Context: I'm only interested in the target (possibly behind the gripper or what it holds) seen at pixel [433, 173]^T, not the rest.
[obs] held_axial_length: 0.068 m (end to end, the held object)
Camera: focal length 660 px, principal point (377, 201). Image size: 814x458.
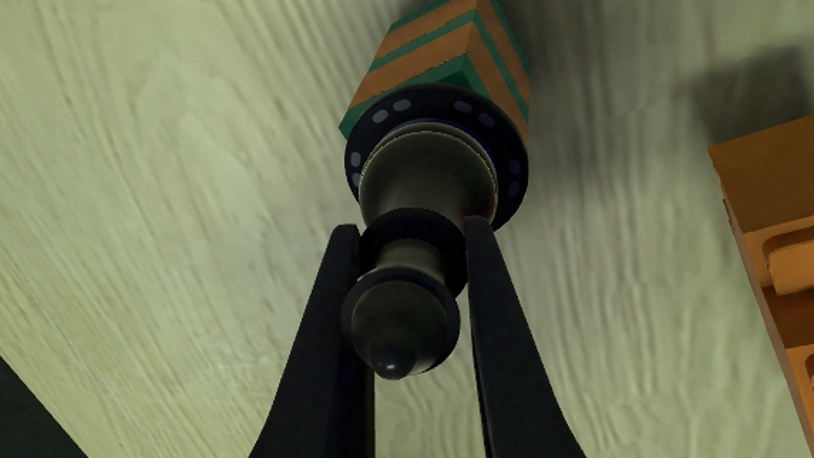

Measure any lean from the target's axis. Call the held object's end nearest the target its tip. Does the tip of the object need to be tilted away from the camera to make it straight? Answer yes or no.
no
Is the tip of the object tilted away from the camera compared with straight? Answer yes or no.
yes
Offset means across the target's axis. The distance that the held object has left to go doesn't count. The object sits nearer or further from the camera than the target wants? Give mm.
Nearer, 0.9 mm.
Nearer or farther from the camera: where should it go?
farther
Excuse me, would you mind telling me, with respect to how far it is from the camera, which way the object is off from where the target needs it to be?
Too near the camera
